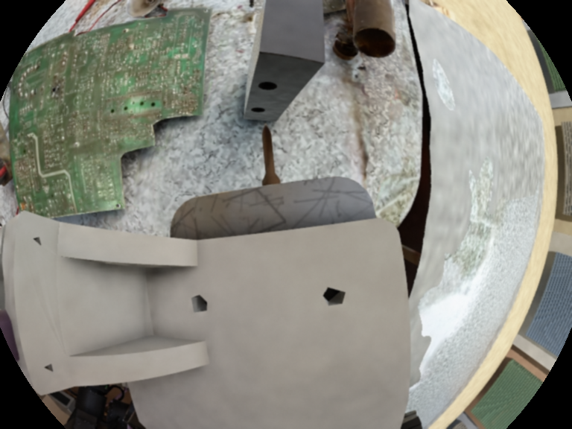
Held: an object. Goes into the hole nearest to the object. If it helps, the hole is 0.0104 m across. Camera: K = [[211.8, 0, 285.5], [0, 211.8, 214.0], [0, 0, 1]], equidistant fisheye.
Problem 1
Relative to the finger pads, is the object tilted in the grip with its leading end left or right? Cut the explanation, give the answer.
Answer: right

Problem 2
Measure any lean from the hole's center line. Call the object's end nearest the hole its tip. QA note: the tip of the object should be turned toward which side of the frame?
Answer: Right

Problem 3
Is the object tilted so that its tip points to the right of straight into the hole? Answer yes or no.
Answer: no

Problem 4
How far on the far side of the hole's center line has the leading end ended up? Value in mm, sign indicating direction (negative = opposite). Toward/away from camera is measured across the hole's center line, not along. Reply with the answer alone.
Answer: -0.2

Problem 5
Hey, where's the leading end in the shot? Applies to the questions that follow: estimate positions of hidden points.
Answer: [265, 121]

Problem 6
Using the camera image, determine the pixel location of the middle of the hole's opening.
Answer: [267, 86]

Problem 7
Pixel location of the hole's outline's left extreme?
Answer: [258, 85]

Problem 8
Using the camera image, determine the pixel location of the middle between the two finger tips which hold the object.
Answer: [289, 329]

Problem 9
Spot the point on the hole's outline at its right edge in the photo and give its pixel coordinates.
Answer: [277, 86]

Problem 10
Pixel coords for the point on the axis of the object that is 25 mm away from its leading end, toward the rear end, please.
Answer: [269, 167]

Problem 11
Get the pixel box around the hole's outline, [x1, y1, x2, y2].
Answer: [258, 81, 277, 89]

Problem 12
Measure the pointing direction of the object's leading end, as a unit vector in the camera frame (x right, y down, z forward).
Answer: [-0.10, -0.98, -0.14]

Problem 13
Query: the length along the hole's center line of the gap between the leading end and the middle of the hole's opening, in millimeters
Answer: 21.5 mm

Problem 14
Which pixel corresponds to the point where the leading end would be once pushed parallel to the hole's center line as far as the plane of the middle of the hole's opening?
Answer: [267, 85]
